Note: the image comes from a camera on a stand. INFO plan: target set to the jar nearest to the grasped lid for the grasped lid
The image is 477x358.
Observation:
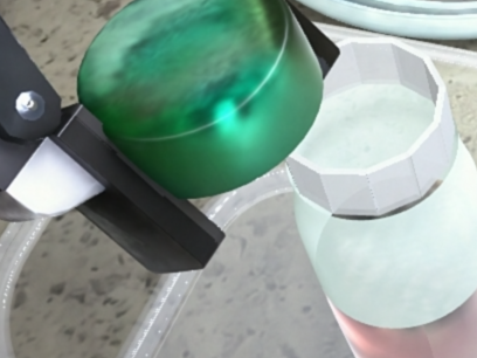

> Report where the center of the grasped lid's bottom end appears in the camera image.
(218,111)
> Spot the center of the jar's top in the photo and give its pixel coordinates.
(357,103)
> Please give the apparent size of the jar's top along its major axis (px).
177
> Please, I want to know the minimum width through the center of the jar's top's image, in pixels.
134
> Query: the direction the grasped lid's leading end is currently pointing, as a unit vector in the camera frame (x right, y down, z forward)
[0.27, 0.66, 0.70]
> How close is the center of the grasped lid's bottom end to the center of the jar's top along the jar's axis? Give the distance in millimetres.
19.0 mm
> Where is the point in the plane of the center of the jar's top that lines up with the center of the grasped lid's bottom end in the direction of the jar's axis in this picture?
(243,169)
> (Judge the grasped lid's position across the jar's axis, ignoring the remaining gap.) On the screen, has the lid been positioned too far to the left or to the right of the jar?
It has been positioned too far to the left.
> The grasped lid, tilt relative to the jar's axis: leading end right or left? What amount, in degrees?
6° right
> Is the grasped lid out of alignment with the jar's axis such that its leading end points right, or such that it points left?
right
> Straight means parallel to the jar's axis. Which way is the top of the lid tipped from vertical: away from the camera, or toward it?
away
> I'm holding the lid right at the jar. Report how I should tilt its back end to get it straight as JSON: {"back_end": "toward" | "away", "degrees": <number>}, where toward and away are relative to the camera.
{"back_end": "toward", "degrees": 5}
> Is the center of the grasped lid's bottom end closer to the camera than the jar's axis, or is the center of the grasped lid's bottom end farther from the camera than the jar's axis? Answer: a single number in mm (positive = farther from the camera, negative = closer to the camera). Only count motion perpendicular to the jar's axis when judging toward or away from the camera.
-6.2
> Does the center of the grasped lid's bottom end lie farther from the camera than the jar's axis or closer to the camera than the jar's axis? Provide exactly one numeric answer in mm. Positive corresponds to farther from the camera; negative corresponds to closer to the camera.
-6.2
